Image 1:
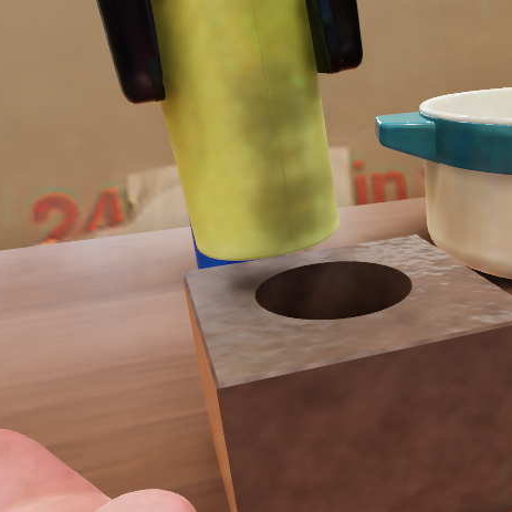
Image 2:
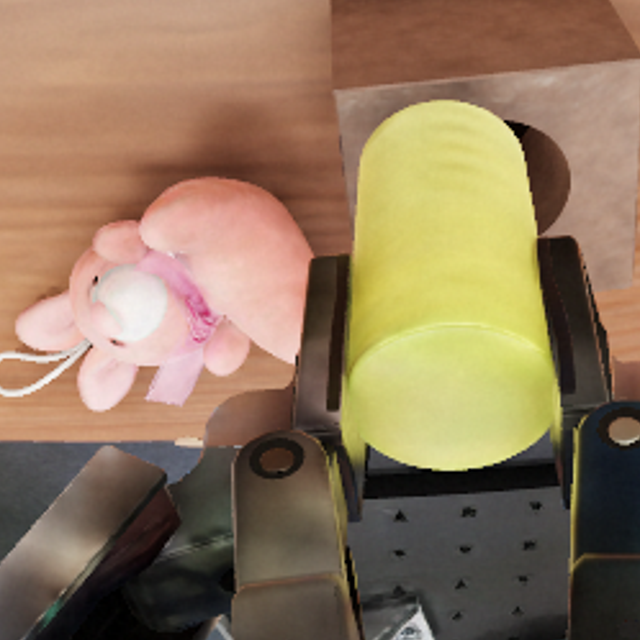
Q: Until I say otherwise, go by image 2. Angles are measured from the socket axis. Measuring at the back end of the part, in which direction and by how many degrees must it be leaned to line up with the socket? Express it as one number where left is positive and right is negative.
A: -4°
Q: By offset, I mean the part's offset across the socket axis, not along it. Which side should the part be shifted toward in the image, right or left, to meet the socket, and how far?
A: Right, 8 mm
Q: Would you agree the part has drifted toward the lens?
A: Yes
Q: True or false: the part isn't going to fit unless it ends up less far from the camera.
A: False
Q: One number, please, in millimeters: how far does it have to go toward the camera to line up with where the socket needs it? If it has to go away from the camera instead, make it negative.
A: -13 mm
